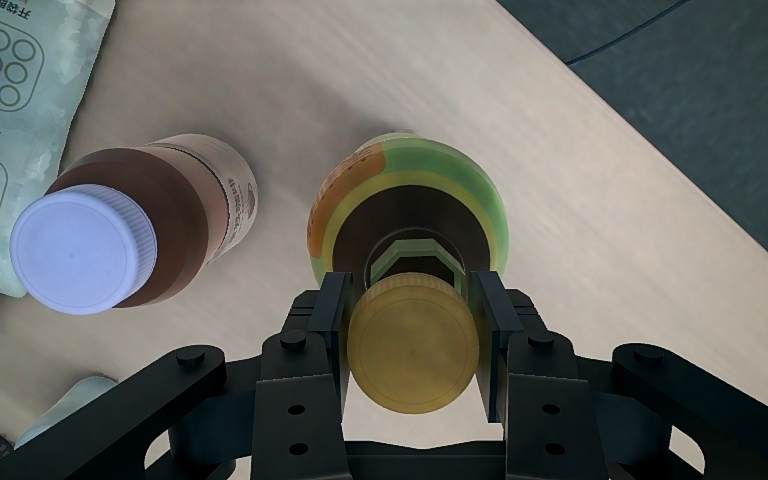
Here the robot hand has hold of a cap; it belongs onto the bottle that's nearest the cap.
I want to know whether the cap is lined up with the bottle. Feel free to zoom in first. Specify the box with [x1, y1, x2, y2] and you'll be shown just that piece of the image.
[290, 220, 520, 450]
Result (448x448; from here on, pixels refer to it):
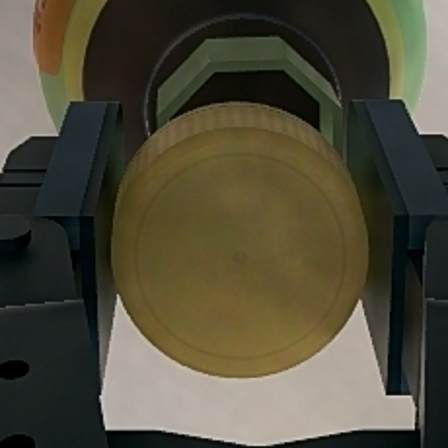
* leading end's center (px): [236, 221]
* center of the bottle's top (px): [250, 149]
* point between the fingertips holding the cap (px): [236, 185]
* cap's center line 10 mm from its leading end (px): [239, 242]
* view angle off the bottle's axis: 19 deg
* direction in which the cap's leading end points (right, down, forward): [0.02, -0.10, 0.99]
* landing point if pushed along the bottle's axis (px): [234, 206]

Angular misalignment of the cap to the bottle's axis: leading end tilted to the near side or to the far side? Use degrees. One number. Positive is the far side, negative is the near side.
8

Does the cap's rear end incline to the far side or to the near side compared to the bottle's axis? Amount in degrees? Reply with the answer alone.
8 deg to the near side

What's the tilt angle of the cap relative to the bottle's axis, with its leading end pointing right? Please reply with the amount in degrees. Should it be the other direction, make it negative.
0

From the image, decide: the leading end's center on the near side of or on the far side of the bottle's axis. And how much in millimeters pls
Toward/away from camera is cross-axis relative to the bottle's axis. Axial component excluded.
8 mm to the far side
